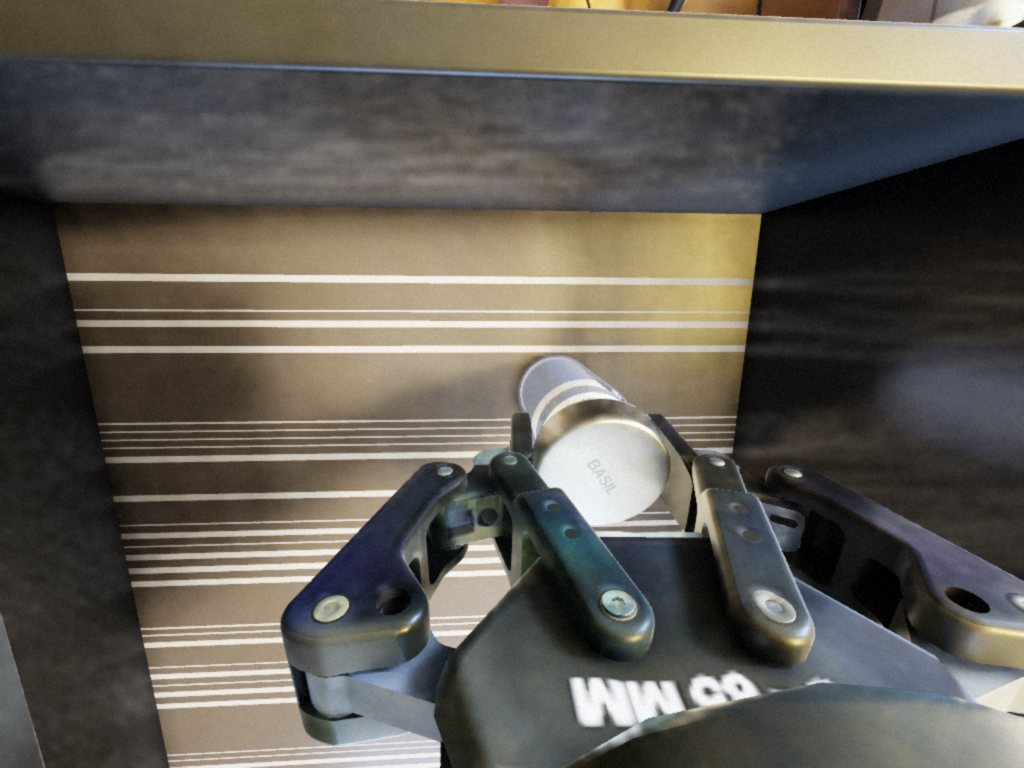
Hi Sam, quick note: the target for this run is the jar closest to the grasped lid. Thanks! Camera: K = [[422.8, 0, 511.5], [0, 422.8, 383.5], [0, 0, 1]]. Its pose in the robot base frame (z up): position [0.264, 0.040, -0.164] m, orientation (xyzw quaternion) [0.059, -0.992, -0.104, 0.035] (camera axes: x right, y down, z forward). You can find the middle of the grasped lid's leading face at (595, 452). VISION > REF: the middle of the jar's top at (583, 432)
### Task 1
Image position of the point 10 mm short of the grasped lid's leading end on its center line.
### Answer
(600, 469)
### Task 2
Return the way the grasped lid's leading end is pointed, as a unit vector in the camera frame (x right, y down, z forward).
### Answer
[-0.02, -0.46, 0.89]
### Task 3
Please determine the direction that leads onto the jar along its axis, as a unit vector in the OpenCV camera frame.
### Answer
[-0.06, -0.21, 0.98]
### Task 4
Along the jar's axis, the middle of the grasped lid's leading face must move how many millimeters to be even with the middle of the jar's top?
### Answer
24.2 mm
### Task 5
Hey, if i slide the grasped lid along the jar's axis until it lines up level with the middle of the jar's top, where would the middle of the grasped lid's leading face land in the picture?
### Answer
(580, 430)
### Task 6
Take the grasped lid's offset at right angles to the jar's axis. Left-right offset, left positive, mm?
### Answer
1.2 mm
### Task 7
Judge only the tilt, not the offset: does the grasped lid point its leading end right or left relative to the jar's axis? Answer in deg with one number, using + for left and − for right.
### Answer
-2.3
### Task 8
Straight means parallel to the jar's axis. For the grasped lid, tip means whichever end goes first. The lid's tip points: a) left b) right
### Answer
b
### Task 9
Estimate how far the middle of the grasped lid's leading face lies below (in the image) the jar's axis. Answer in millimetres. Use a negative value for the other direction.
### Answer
-0.7
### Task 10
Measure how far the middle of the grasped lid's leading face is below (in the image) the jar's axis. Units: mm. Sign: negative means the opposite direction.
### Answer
-0.7
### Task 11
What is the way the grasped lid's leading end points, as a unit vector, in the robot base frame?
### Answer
[-0.01, -0.26, -0.96]
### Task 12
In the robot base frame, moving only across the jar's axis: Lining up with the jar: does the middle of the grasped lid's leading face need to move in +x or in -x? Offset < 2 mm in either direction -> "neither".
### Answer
neither
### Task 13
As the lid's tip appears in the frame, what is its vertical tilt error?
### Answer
Tip tilted up
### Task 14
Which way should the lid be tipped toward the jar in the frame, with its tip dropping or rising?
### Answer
dropping
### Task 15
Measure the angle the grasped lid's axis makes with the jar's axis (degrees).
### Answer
15.3°
